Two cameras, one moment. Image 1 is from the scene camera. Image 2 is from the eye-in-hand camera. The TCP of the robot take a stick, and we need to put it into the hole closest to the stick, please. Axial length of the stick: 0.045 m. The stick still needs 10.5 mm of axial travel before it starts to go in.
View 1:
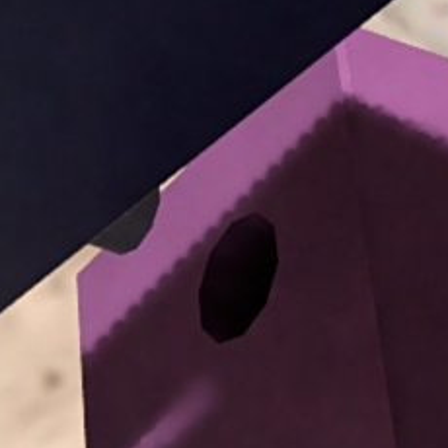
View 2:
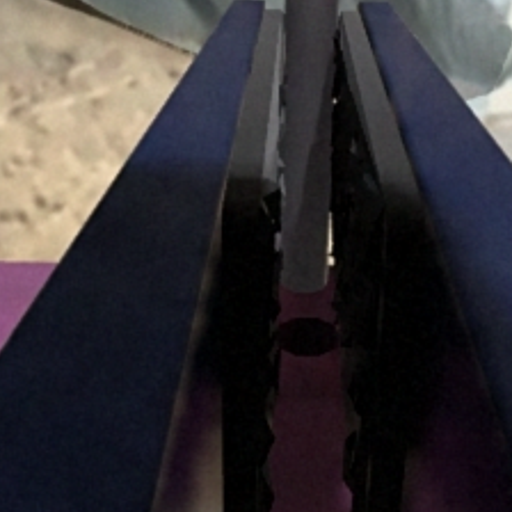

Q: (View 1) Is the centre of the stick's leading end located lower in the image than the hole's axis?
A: no

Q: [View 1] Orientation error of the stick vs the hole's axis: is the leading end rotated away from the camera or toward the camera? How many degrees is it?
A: away, 1°

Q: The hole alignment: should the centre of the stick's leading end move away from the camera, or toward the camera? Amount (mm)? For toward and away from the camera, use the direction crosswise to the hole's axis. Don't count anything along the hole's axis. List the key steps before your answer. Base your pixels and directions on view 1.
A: View 1: leading end at (134, 211), hole at (237, 277)
View 2: leading end at (303, 280), hole at (306, 336)
Let g be the gap along the axis, d the offset away from view 1's camera, and s the offset downward in view 1
s ≈ -2.2 mm
In view 1 it looks 7.4 mm out along the axis: 0.87 g + 0.5 d = 7.4
In view 2 it looks -0.5 mm across the axis (right is positive): 0.64 d - 0.77 s = -0.5
Solving: g = 10.5 mm, d = -3.4 mm
Answer: away, 3.4 mm
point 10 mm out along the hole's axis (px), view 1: (109, 239)
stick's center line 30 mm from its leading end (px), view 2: (310, 46)
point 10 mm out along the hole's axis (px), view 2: (307, 269)
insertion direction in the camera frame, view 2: [0.00, 0.96, 0.28]
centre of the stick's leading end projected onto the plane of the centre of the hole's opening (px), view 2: (302, 353)
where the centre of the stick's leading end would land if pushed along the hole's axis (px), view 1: (273, 254)

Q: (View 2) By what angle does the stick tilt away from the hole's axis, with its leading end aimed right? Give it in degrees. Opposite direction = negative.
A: -1

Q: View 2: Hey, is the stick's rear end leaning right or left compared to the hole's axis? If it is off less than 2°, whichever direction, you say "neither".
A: neither
